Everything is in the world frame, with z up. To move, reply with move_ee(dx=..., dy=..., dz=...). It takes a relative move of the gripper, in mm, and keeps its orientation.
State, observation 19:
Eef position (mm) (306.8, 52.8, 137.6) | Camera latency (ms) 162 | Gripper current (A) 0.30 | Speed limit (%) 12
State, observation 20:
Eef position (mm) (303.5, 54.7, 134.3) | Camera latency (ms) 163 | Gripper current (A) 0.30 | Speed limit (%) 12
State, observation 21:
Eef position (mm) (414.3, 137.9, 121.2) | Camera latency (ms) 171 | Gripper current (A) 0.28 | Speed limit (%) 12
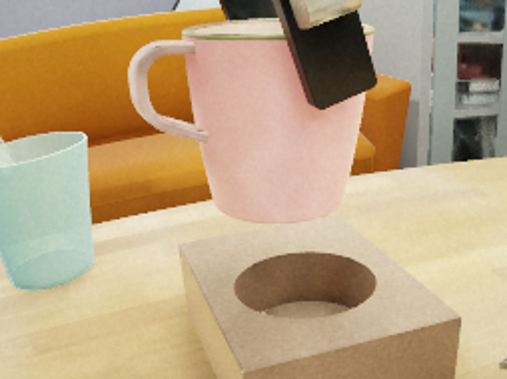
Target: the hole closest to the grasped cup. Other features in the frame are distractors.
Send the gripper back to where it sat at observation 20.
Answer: move_ee(dx=-110.8, dy=-83.2, dz=13.1)
